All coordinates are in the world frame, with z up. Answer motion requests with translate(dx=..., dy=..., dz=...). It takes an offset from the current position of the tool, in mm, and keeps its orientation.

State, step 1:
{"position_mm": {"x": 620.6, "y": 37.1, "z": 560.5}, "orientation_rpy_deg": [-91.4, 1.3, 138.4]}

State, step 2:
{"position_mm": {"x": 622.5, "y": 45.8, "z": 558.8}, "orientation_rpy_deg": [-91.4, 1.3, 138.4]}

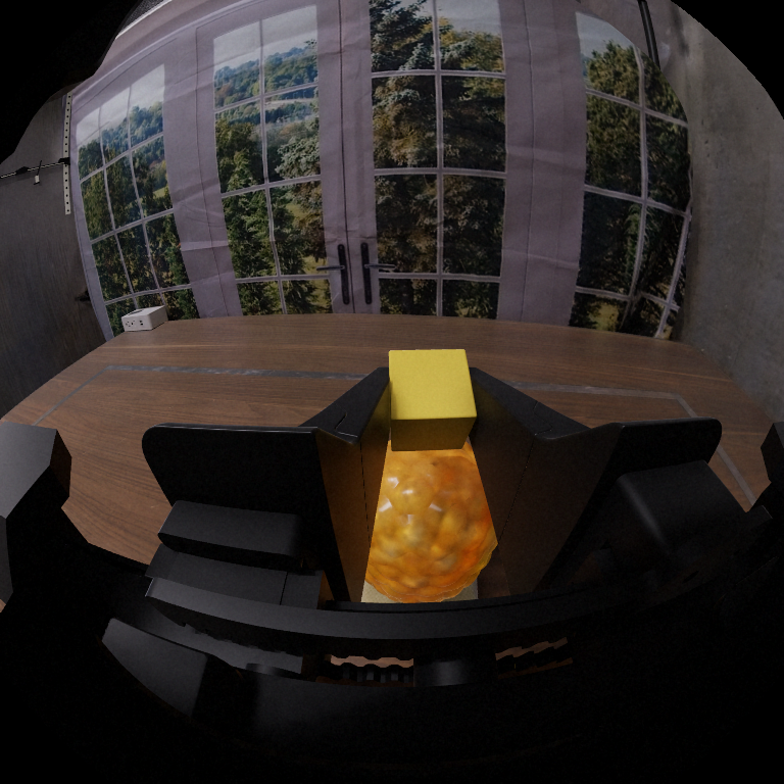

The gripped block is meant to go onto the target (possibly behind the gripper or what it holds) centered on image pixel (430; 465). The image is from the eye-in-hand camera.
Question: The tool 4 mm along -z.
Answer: translate(dx=0.0, dy=0.0, dz=-4.0)
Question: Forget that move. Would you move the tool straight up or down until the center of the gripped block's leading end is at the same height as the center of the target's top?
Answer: translate(dx=0.0, dy=0.0, dz=-31.3)
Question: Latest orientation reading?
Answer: [-91.4, 1.3, 138.4]
